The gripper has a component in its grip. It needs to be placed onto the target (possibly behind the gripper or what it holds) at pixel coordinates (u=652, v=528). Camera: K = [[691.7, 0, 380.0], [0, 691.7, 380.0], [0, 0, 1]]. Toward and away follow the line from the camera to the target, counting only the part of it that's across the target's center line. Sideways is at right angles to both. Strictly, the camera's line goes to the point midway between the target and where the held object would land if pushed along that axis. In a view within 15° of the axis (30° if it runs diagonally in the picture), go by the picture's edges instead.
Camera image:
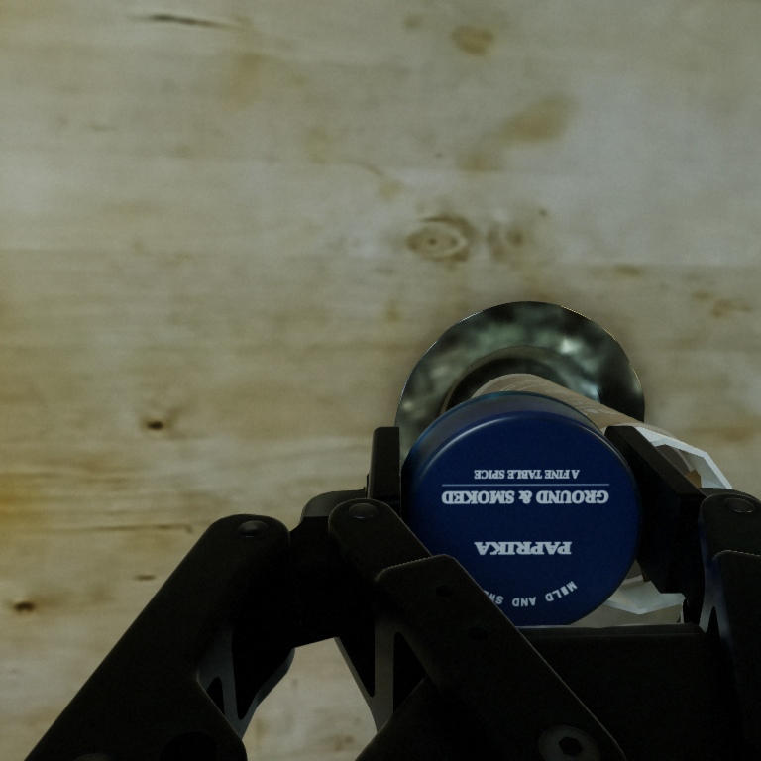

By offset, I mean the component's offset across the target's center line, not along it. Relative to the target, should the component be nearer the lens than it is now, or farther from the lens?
Farther
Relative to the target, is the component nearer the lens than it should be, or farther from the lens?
Nearer
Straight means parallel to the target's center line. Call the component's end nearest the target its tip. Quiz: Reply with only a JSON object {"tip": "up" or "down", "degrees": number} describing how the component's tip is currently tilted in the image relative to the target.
{"tip": "up", "degrees": 8}
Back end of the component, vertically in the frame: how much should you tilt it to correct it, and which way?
8°, up
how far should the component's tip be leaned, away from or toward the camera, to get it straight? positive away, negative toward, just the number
-4°
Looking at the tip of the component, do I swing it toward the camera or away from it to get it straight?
Toward
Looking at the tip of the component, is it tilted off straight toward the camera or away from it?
Away
